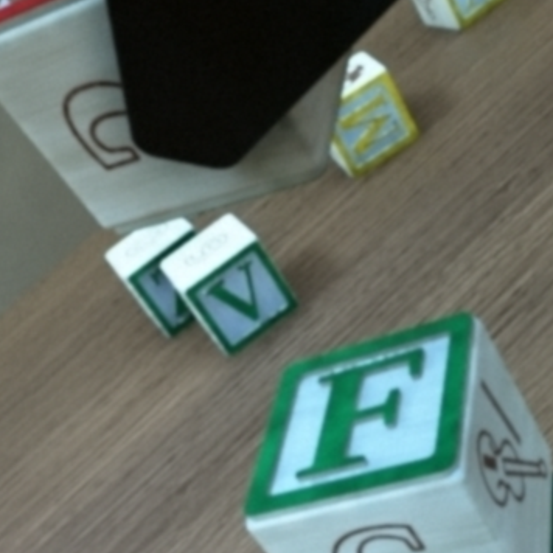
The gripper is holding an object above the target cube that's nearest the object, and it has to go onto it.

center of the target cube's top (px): (359, 410)
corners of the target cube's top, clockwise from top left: (284, 365), (473, 308), (454, 467), (239, 518)
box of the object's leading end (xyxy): [112, 19, 360, 239]
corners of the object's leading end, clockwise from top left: (167, 87), (360, 19), (325, 178), (112, 239)
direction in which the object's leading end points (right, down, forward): [0.46, 0.58, 0.67]
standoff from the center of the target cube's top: 34.1 mm
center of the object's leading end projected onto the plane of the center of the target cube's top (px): (362, 330)
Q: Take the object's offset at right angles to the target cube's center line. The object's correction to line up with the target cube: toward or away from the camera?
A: Toward
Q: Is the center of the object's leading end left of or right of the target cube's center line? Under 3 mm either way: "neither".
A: right
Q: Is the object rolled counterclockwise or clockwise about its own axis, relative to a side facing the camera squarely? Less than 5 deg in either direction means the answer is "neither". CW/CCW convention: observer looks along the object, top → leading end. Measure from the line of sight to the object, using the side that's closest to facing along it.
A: clockwise
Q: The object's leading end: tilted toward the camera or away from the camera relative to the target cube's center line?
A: away
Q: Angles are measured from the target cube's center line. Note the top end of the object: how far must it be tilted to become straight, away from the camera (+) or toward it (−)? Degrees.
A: 10°
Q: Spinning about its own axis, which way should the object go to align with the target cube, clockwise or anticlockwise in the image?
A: It should go anticlockwise.
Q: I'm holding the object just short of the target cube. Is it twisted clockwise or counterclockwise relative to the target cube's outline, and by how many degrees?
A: Clockwise, 4 degrees.
